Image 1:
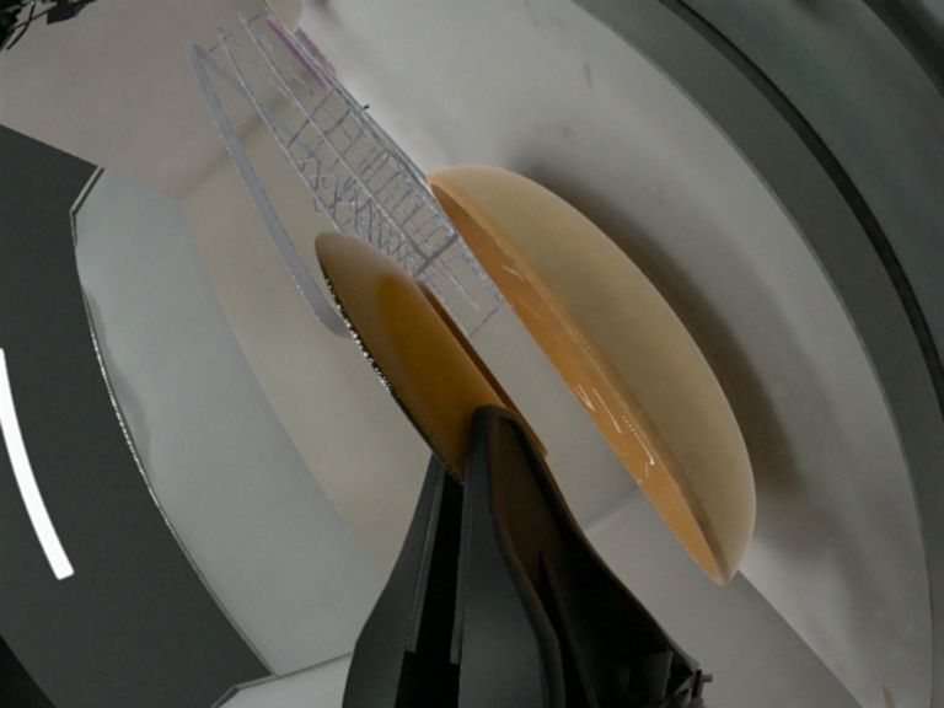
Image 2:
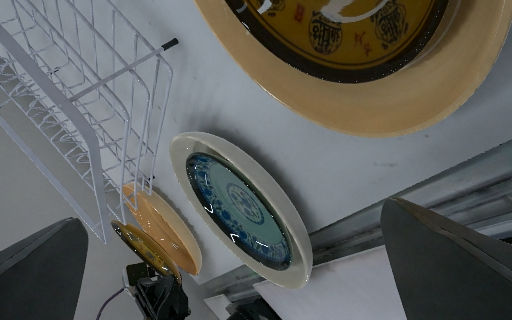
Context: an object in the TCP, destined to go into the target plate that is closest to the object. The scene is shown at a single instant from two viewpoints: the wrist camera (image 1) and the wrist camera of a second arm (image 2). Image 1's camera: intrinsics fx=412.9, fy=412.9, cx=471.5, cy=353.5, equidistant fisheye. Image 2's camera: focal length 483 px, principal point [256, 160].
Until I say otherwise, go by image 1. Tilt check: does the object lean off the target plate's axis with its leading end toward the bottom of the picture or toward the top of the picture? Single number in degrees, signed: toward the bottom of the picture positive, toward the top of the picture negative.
-1
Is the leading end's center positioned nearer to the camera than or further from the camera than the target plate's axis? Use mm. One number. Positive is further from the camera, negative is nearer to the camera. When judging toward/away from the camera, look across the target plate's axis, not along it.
-15
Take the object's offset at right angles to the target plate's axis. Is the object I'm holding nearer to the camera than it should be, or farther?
It's nearer than it should be.
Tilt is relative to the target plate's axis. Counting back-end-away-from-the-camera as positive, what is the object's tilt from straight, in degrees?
-7 degrees
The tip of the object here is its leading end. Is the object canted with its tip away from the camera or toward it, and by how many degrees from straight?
Tip away from the camera, 7°
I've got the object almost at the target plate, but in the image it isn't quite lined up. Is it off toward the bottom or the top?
top
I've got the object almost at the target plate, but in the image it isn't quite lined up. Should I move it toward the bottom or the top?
bottom
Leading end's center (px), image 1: [484, 365]
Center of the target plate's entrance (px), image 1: [574, 381]
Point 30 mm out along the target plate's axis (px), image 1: [515, 423]
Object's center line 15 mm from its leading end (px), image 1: [453, 388]
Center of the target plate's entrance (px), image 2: [158, 231]
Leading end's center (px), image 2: [153, 244]
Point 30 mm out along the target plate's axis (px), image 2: [144, 242]
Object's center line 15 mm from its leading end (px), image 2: [147, 251]
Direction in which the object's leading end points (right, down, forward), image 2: [0.62, -0.67, 0.42]
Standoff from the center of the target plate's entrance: 25 mm
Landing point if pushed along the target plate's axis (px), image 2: [165, 234]
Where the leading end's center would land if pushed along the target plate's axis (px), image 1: [536, 327]
